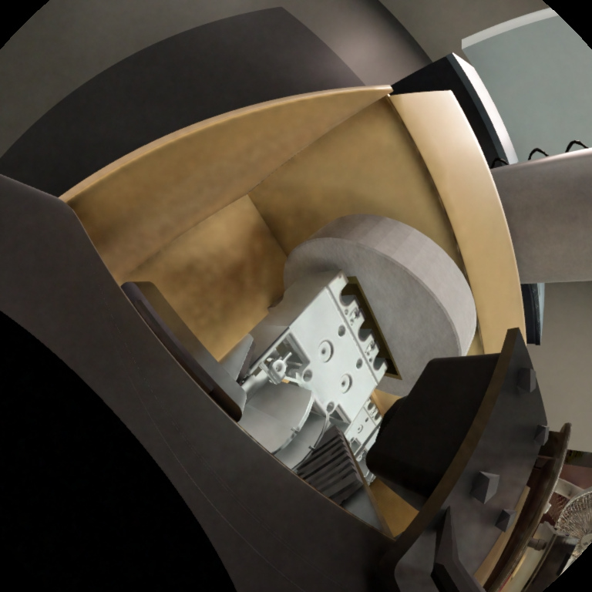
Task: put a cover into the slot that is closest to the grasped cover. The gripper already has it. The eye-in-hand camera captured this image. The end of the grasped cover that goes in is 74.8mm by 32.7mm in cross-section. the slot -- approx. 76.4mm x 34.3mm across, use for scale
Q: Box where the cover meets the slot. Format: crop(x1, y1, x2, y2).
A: crop(130, 180, 460, 510)
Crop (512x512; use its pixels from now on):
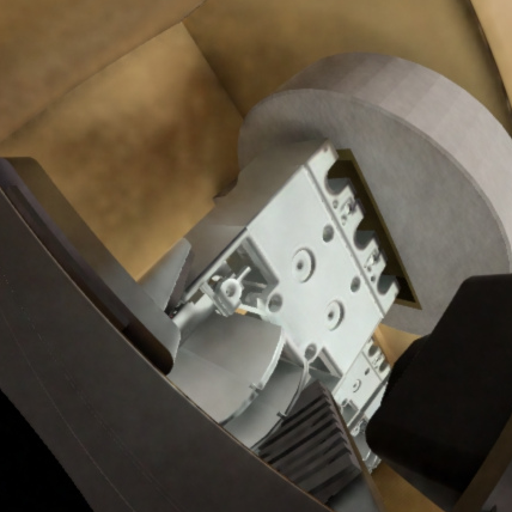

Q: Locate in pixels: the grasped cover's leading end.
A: [337, 221]

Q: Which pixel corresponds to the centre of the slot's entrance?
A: [356, 236]

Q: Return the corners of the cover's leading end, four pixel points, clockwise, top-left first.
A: [265, 148], [329, 137], [400, 288], [341, 281]

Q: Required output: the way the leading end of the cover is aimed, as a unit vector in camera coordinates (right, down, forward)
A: [0.60, -0.59, 0.54]

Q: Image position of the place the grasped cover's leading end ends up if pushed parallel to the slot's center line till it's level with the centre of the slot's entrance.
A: [343, 214]

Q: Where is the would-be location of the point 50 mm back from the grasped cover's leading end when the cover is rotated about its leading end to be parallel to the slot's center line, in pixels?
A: [254, 312]

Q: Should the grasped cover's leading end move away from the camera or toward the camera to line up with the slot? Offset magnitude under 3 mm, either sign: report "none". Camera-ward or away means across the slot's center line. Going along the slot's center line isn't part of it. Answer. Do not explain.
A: Away

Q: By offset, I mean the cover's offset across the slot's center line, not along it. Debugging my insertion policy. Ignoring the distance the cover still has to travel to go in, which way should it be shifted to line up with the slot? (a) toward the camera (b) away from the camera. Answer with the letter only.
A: b

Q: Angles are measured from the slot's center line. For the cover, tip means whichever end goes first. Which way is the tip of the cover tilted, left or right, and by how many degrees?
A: Left, 3 degrees

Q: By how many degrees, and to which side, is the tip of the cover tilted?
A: 3° to the left

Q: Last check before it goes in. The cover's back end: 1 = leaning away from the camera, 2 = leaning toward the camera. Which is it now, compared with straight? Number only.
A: 2

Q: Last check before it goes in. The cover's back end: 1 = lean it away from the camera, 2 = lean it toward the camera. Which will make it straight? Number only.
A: 1
